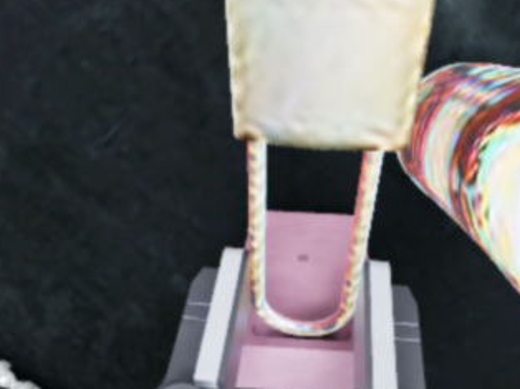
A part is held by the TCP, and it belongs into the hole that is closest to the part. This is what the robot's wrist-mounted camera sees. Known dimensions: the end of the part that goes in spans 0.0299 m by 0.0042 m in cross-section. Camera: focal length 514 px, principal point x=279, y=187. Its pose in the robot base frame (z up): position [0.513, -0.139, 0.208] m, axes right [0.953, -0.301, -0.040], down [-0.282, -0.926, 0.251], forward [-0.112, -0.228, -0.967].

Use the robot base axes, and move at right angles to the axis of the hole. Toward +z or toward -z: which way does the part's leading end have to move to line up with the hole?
-z
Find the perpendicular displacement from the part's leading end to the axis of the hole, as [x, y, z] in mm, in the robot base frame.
[0.7, 1.2, -4.7]
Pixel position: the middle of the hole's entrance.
x=301, y=332
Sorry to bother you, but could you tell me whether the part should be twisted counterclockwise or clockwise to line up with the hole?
Counterclockwise
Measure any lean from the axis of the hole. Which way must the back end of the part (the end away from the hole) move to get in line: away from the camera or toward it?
Away from the camera
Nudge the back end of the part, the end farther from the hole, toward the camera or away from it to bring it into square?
Away from it
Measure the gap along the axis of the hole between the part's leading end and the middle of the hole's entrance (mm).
5
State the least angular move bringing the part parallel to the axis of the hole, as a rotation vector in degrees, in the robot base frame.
[-6, 3, -1]
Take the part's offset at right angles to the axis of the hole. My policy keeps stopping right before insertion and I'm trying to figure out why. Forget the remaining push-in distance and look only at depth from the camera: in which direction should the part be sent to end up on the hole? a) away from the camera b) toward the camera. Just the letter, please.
a
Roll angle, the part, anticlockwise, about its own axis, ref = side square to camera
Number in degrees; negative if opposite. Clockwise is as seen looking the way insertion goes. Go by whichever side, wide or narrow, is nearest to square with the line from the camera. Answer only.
-4
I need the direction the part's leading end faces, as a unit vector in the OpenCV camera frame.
[0.00, 0.79, 0.61]
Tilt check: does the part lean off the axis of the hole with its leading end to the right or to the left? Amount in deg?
1° right
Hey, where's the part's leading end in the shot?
x=301, y=332
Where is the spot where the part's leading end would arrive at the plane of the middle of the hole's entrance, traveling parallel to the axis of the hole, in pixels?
x=300, y=344
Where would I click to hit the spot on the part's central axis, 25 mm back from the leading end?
x=303, y=275
